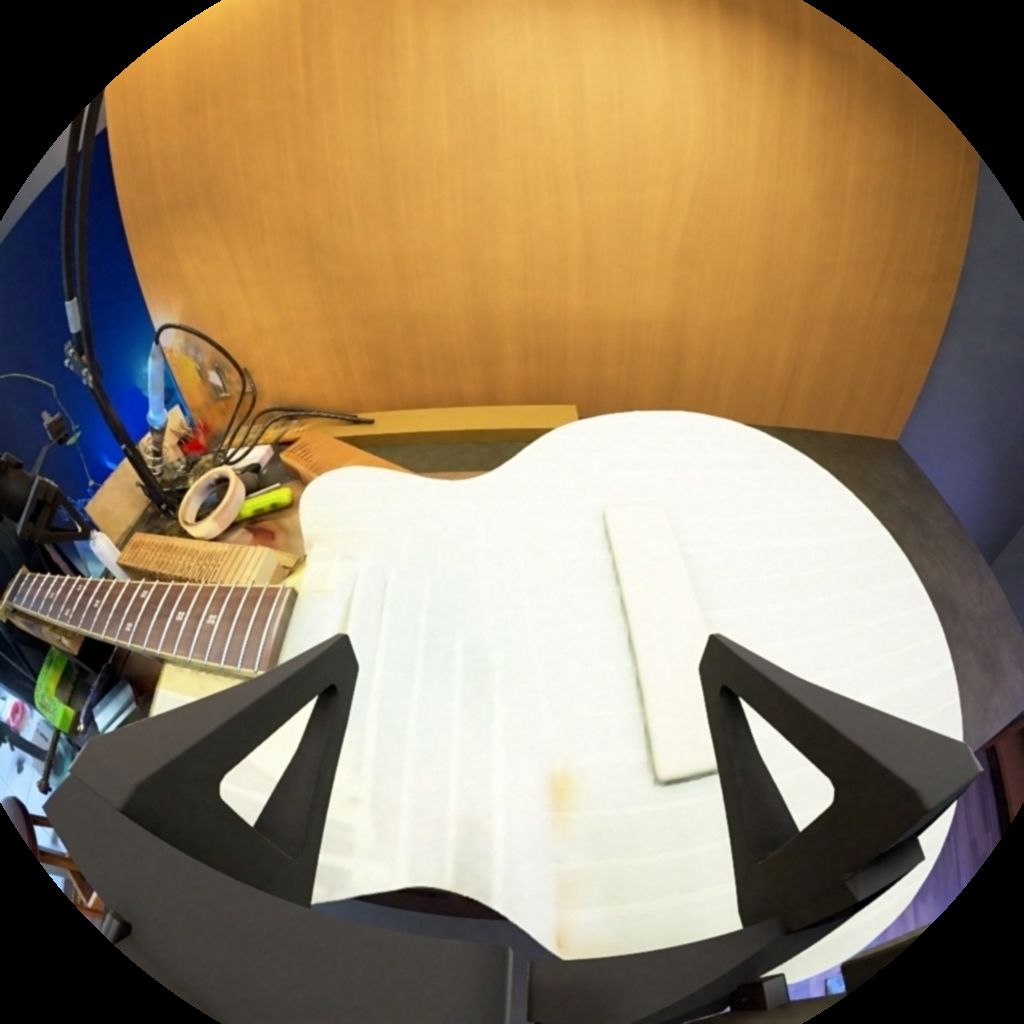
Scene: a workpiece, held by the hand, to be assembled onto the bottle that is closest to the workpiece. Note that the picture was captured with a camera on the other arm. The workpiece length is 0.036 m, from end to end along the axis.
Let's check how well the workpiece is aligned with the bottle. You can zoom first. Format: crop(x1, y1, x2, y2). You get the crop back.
crop(50, 490, 150, 590)
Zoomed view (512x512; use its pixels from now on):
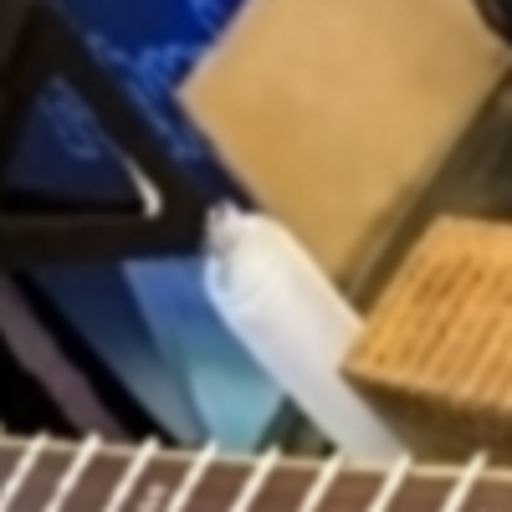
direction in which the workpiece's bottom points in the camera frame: [0.05, 0.75, 0.66]
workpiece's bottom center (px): (190, 236)
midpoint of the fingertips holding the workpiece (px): (197, 221)
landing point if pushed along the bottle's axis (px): (195, 242)
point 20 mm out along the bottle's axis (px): (168, 161)
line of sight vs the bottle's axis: 69.1°
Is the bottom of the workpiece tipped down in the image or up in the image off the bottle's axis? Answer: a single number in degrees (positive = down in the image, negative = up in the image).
3.0
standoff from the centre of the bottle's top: 2 mm
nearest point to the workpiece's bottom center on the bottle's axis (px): (209, 213)
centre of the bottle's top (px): (213, 220)
